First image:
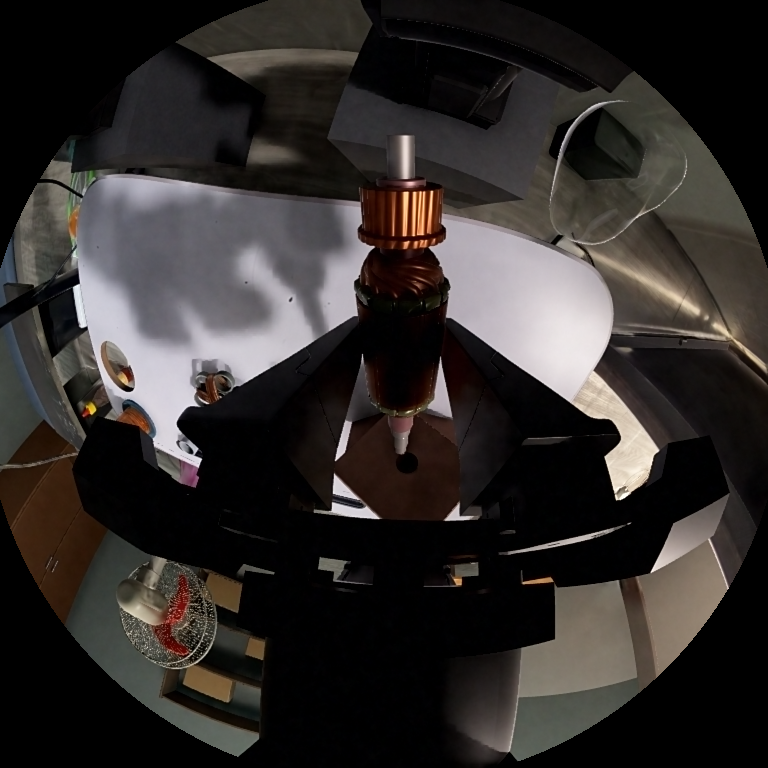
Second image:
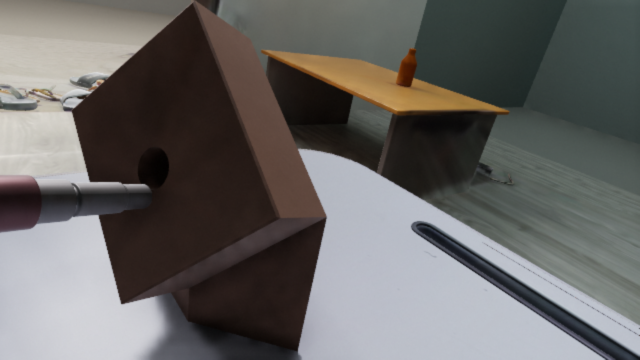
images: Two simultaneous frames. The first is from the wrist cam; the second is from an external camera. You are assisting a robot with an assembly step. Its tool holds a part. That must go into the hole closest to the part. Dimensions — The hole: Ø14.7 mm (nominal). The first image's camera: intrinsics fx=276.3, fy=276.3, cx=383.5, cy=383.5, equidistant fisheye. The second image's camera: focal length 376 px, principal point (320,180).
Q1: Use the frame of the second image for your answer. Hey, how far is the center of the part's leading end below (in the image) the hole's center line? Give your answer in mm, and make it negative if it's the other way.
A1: 9.4
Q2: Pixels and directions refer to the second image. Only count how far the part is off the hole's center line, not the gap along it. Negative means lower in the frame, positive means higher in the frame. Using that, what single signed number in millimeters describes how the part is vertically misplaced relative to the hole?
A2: -9.4 mm
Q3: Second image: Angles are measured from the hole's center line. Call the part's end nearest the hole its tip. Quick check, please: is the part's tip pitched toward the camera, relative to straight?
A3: Yes
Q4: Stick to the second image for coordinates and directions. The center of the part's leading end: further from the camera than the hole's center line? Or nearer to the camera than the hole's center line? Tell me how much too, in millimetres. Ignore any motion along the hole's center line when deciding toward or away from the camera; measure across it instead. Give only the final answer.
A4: 2.0 mm nearer
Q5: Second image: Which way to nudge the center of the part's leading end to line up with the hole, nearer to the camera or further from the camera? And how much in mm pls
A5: 2.0 mm further
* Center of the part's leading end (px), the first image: (400,449)
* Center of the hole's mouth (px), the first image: (406,462)
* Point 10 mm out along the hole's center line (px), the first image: (407,457)
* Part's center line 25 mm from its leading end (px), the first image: (400,430)
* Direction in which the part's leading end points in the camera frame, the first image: [0.04, 0.65, 0.76]
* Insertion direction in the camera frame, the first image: [0.06, 0.57, 0.82]
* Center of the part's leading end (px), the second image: (146,196)
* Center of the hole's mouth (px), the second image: (152,168)
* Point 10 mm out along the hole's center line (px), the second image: (126,165)
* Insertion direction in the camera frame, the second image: [0.43, 0.08, 0.90]
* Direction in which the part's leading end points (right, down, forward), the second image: [0.48, -0.01, 0.88]
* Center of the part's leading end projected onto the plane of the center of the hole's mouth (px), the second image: (154,196)
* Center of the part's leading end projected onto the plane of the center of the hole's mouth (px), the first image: (400,451)
